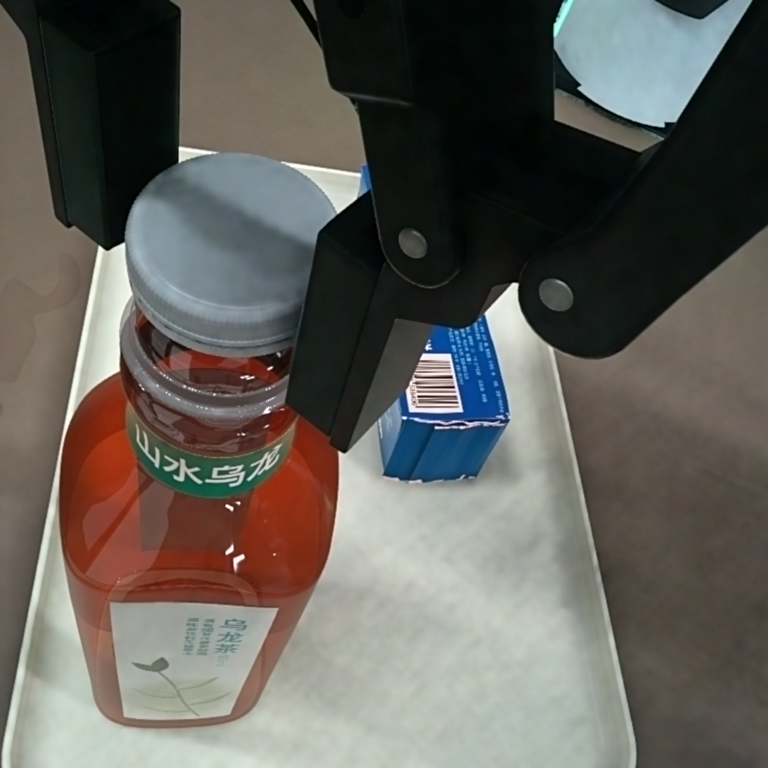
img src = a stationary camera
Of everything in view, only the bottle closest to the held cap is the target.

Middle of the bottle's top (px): (227, 289)
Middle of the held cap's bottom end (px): (237, 267)
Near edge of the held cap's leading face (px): (226, 357)
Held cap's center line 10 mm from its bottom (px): (237, 234)
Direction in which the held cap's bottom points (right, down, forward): [-0.16, 0.47, 0.87]
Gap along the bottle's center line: 5.0 mm
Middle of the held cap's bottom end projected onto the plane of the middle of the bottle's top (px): (234, 284)

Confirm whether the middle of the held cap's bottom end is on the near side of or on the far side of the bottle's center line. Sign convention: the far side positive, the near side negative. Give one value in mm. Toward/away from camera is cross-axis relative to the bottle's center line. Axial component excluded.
1.7

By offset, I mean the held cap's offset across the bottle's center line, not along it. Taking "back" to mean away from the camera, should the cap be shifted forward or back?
forward

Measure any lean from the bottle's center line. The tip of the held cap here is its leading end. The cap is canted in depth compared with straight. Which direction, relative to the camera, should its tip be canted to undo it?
Toward the camera

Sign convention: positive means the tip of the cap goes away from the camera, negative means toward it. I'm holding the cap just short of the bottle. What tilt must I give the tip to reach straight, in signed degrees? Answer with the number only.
-5.4

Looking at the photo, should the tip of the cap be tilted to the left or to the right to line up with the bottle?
To the left.
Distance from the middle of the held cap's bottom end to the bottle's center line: 2.1 mm
